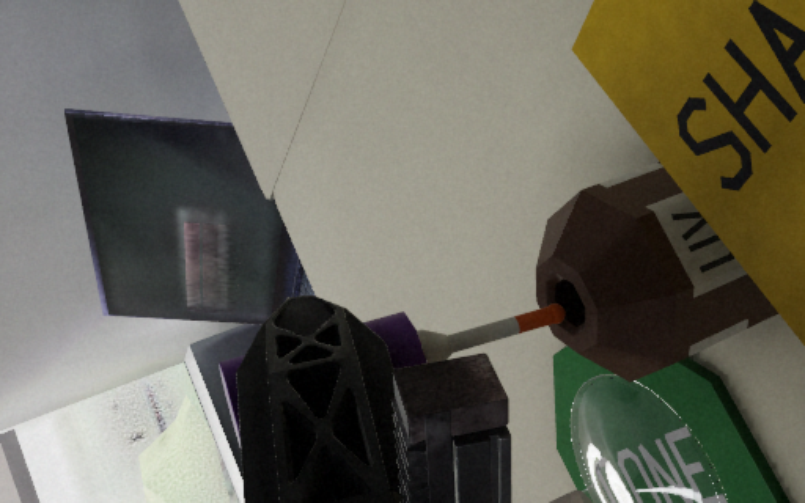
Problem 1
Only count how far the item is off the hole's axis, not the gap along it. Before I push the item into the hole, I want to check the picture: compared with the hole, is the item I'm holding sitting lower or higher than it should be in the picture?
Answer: lower

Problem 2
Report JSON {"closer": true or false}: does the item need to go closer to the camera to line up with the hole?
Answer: {"closer": false}

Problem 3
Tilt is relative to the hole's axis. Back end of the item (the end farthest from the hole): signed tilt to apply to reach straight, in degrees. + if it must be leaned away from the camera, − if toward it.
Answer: -8°

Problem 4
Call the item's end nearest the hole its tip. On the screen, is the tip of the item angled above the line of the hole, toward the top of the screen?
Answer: No

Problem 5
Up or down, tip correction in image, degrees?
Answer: Up 6°

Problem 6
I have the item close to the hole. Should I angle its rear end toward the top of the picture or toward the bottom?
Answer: Bottom
